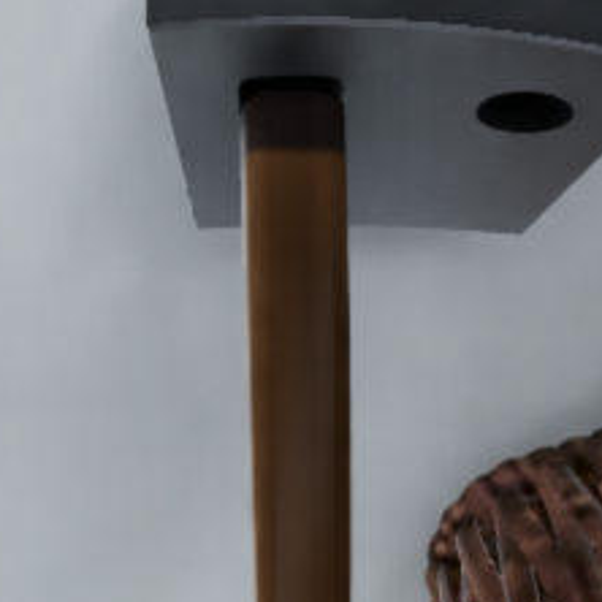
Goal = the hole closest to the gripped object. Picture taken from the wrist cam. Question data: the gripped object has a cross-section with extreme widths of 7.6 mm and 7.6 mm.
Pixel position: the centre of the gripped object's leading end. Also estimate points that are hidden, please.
[290, 105]
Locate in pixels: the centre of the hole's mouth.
[290, 99]
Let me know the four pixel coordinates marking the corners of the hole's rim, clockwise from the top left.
[237, 77], [346, 76], [337, 121], [239, 122]
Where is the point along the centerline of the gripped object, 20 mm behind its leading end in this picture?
[296, 342]
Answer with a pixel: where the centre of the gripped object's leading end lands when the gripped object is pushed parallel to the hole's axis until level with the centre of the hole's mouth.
[290, 86]
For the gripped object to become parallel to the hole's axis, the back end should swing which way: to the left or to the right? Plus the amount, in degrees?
1° right
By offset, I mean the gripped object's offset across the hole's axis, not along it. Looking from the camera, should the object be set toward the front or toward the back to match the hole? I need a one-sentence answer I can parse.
It should be set toward the back.
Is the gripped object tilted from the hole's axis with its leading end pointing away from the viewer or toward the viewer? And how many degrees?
6° toward
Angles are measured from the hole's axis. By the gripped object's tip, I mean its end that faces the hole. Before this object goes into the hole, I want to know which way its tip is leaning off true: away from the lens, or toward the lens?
Toward the lens
